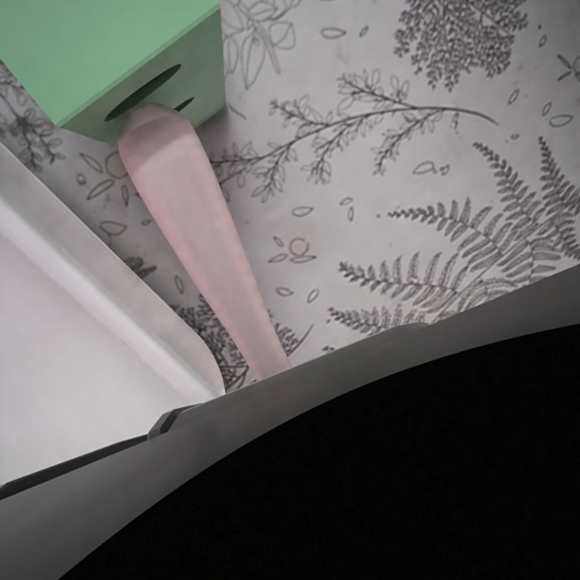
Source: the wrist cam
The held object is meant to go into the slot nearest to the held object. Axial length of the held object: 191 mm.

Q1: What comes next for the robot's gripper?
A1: Swing the held object's back end 11° right, pivoting on its leading end. Move the held object 2.1 mm right and 2.9 mm closer to the camera. Then push it straight in.

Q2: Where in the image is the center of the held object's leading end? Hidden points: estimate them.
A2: x=137, y=104

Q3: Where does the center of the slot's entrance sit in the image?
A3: x=142, y=93

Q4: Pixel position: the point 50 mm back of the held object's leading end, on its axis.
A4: x=247, y=318

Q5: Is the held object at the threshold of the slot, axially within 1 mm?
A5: Yes

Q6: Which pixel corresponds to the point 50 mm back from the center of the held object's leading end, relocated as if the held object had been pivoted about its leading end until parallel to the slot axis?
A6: x=281, y=298

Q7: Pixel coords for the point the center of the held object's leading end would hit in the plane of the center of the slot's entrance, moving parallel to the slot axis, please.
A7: x=136, y=103
